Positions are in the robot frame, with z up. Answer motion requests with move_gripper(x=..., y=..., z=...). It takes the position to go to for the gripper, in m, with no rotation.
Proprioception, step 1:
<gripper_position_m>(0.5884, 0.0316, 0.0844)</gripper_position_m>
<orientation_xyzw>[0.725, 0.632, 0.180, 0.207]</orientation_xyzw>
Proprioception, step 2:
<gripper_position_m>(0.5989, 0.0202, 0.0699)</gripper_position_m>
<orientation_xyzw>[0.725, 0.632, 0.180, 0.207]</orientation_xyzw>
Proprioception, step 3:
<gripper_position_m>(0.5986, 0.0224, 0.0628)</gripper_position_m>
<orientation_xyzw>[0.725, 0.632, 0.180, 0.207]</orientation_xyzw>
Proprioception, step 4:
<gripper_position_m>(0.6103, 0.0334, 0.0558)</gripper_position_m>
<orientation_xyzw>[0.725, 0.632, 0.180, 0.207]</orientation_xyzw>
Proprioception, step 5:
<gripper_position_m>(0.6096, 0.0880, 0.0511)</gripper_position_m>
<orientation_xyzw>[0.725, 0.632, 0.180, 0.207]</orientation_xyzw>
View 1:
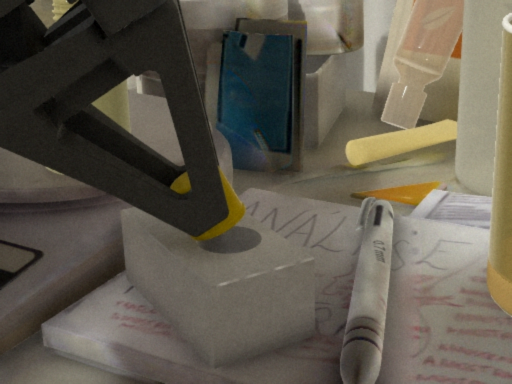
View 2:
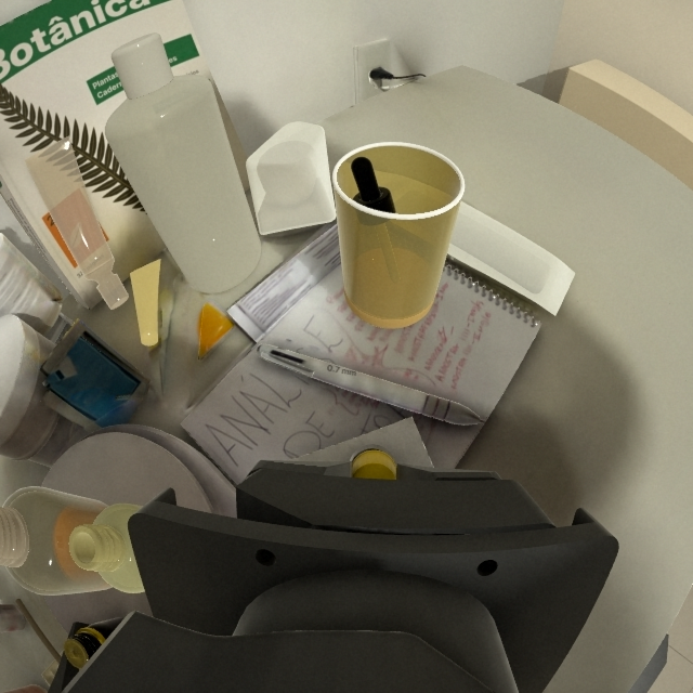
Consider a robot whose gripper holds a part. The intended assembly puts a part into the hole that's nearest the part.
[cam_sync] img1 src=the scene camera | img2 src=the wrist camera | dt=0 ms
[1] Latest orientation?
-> [0.725, 0.632, 0.180, 0.207]
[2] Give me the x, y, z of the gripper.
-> (0.6096, 0.0880, 0.0511)
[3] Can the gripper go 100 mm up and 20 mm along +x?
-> move_gripper(x=0.6296, y=0.0880, z=0.1511)
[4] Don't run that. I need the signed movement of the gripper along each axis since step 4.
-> (-0.0007, 0.0546, -0.0047)
